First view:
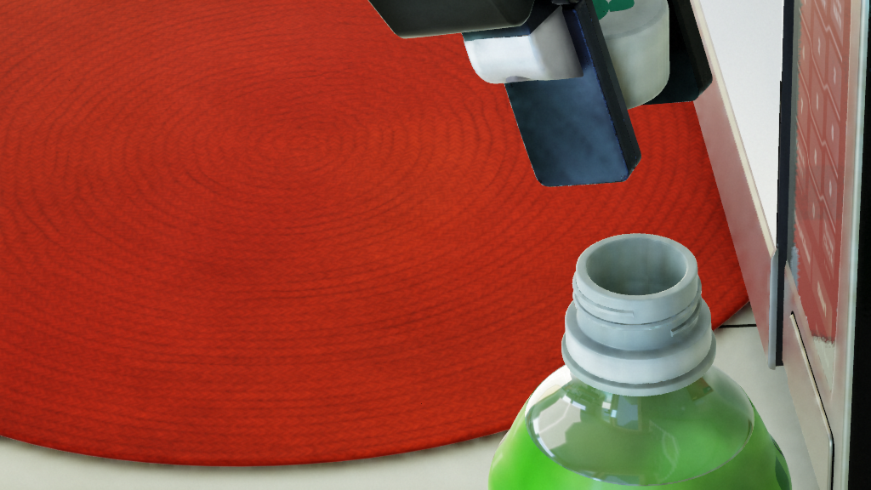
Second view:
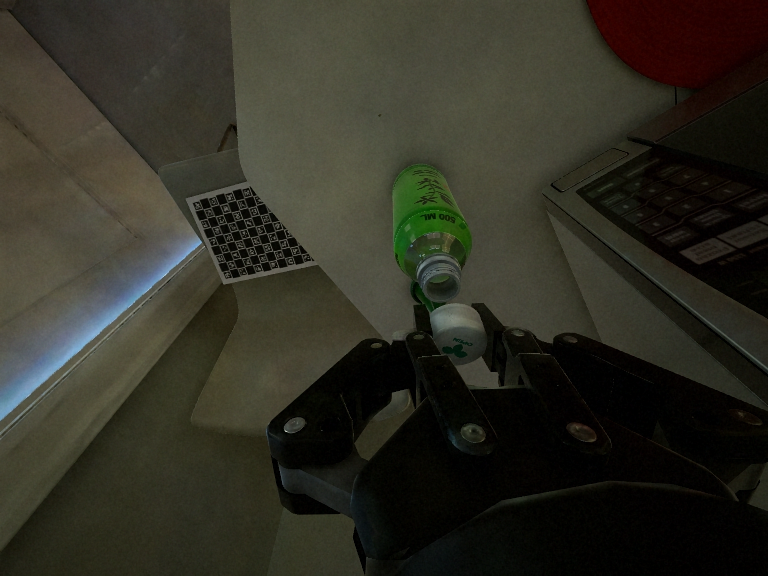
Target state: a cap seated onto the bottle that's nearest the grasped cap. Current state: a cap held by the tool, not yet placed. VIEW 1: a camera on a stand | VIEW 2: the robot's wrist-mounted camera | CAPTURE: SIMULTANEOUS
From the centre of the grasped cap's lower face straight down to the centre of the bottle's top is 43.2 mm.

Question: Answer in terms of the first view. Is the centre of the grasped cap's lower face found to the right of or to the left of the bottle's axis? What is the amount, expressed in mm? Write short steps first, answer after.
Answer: Leading end at (594, 79), bottle at (636, 266)
Gap along the axis ≈ 43.2 mm
Pushed straight on, it lands at (597, 258)
Its miss has a component of 39.3 px left
Scale that way ≈ 4.83 px/mm
Offset = 39.3 / 4.83 = 8.1 mm
=> 8.1 mm left

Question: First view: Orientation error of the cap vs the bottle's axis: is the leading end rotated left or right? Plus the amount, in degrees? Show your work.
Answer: Leading end at (594, 79)
10 mm back along its center line: (594, 35)
If it were straight, that would be at (594, 35)
The difference has a component of 0.1 px left
At about 5.06 px/mm, that's 0.1 / 5.06 = 0.0 mm
Its rear end leans asin(0.0 / 10) = 0° that way
=> 0°

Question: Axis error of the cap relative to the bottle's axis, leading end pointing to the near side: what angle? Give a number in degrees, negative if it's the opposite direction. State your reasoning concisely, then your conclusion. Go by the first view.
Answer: Leading end at (594, 79)
10 mm back along its center line: (594, 35)
If it were straight, that would be at (594, 35)
The difference has a component of 0.1 px to the far side
At about 2.48 px/mm, that's 0.1 / 2.48 = 0.0 mm
Its rear end leans asin(0.0 / 10) = 0° that way
=> 0

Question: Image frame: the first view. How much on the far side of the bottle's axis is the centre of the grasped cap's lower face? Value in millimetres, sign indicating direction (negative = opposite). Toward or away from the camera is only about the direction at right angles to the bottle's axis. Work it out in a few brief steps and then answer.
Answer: The first view: leading end at (594, 79), bottle at (636, 266)
The second view: leading end at (452, 323), bottle at (442, 288)
Let g be the gap along the axis, d the offset away from the first view's camera, and s the offset to the right in the first view
s ≈ -8.2 mm
In the first view it looks 37.4 mm out along the axis: 0.83 g + 0.56 d = 37.4
In the second view it looks 1.1 mm across the axis (right is positive): 0.98 d + 0.21 s = 1.1
Solving: g = 43.1 mm, d = 2.9 mm
=> 2.9
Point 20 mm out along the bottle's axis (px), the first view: (636, 184)
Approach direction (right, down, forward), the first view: [0.04, 0.83, 0.55]
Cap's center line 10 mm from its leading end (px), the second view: (455, 337)
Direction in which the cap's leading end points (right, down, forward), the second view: [0.02, -0.59, 0.81]
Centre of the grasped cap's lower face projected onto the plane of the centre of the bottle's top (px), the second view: (441, 278)
